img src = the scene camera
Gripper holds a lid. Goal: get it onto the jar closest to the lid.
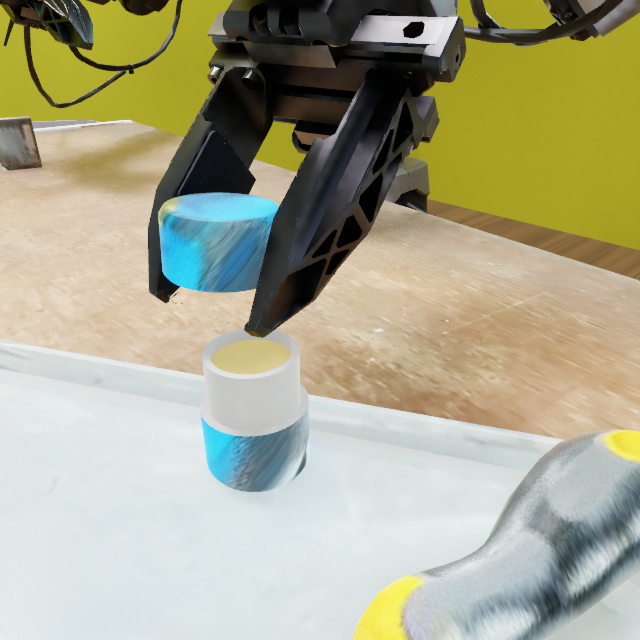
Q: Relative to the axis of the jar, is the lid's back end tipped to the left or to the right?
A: right
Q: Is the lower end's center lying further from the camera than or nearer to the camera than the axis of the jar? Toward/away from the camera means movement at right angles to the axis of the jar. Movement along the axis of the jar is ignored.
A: further
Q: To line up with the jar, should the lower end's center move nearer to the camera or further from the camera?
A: nearer
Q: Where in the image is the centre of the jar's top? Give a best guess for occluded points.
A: [250, 351]
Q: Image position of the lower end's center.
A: [223, 270]
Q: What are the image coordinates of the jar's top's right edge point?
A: [299, 347]
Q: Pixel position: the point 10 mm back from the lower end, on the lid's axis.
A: [222, 236]
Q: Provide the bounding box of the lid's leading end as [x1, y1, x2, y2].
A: [162, 251, 281, 294]
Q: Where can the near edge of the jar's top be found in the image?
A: [254, 378]
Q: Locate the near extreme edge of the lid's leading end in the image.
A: [224, 294]
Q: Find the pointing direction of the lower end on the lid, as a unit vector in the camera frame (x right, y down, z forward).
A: [-0.05, 0.90, 0.44]
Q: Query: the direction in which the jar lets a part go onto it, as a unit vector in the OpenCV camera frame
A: [0.01, 0.88, 0.47]
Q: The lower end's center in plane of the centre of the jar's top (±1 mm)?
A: no
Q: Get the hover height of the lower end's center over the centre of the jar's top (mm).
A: 19 mm
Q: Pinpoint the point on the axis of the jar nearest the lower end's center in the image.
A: [246, 290]
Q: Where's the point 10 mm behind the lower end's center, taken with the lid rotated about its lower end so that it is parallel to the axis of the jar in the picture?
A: [220, 237]
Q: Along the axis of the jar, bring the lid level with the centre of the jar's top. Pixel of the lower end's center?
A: [228, 328]
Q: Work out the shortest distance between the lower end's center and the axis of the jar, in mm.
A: 16 mm
